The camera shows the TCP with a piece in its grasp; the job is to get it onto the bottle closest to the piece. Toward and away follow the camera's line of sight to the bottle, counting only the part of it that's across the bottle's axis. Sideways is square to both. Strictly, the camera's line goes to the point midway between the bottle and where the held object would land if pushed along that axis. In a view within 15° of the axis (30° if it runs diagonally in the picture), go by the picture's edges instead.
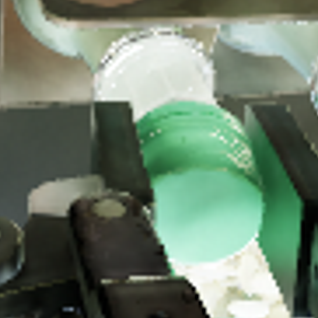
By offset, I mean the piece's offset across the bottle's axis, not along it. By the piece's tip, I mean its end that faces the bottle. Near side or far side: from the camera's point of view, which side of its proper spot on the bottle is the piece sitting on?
Far side
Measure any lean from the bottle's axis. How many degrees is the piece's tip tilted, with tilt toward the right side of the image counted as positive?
9°
